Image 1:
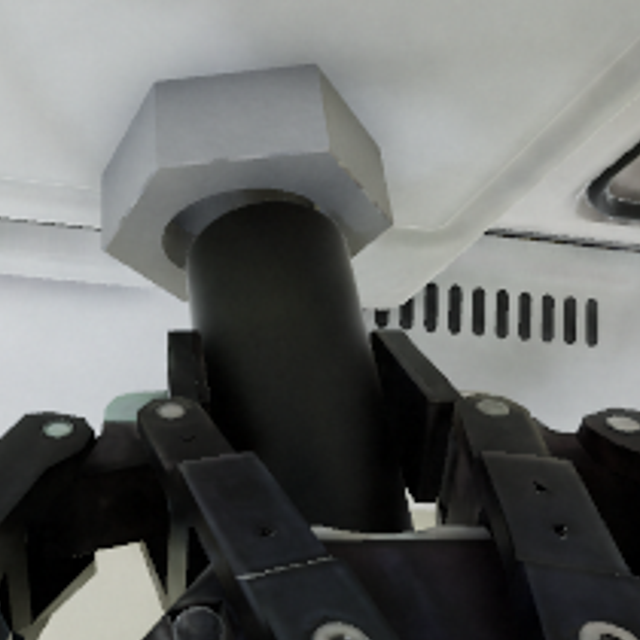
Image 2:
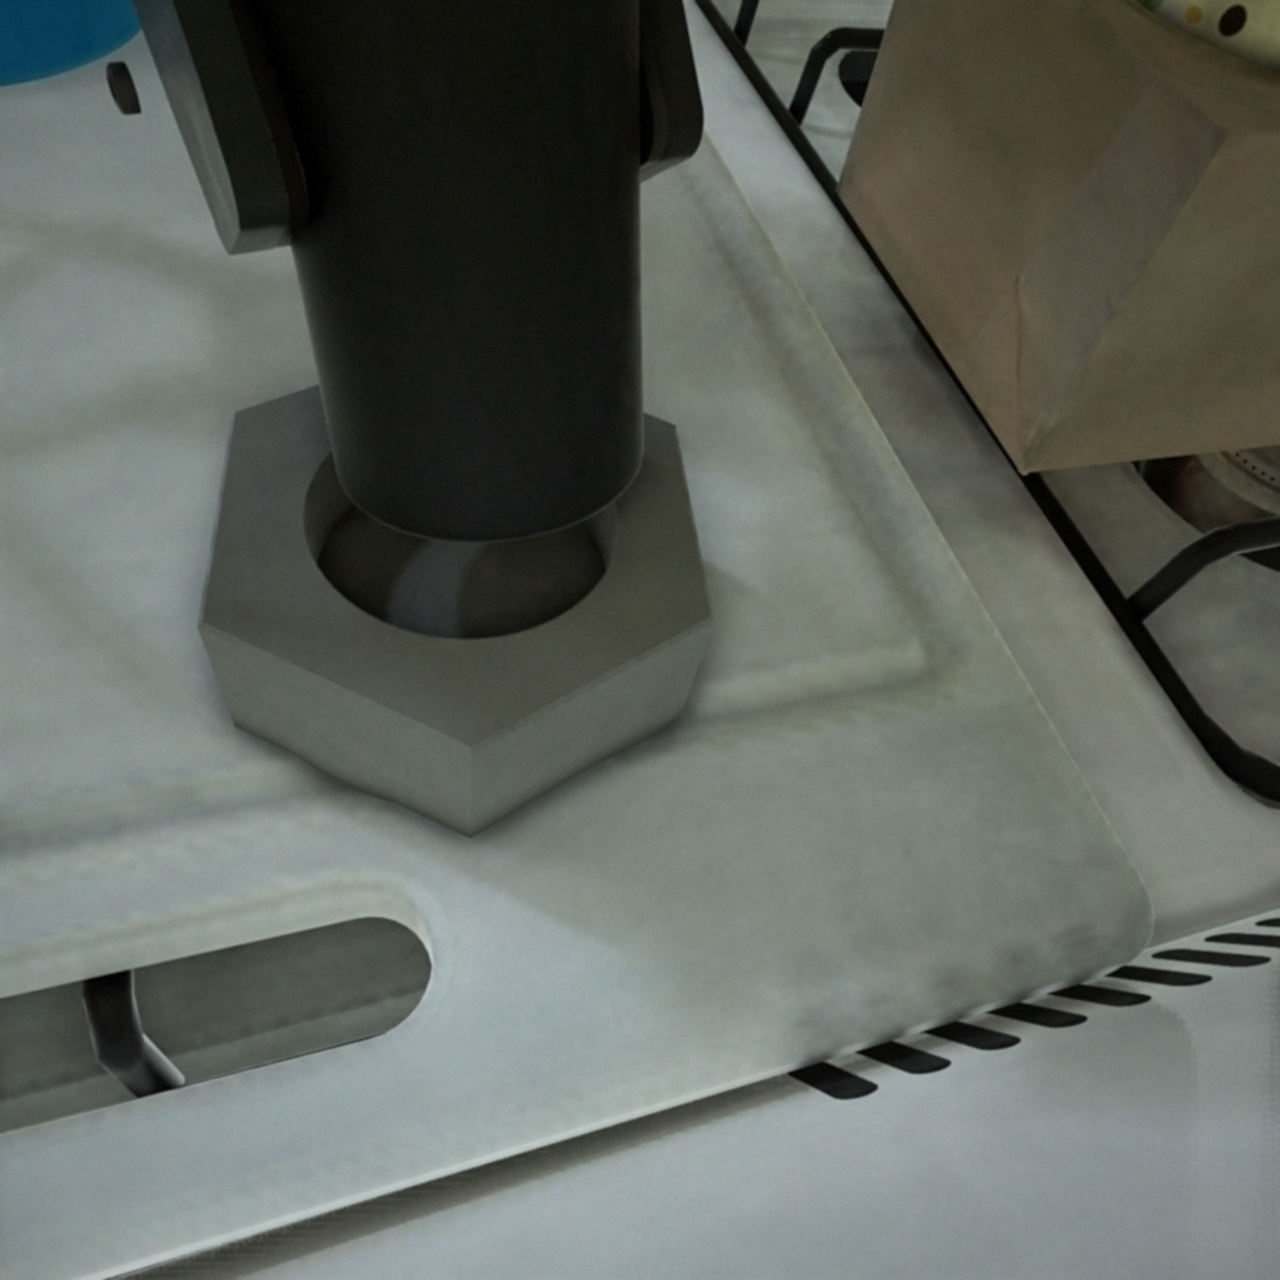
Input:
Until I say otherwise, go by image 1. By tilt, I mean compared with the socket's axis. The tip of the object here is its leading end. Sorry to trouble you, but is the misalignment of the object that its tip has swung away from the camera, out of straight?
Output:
Yes

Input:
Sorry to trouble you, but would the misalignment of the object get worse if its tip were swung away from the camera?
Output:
Yes

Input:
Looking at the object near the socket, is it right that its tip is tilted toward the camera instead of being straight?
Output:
No

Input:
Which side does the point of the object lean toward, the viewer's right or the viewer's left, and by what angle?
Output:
The viewer's left, 2°

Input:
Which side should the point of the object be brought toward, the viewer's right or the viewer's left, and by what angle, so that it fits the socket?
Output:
The viewer's right, 2°

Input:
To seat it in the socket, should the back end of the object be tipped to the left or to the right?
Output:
left

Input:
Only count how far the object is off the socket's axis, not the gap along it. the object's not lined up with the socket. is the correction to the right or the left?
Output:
to the left

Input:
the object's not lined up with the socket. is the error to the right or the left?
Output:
to the right
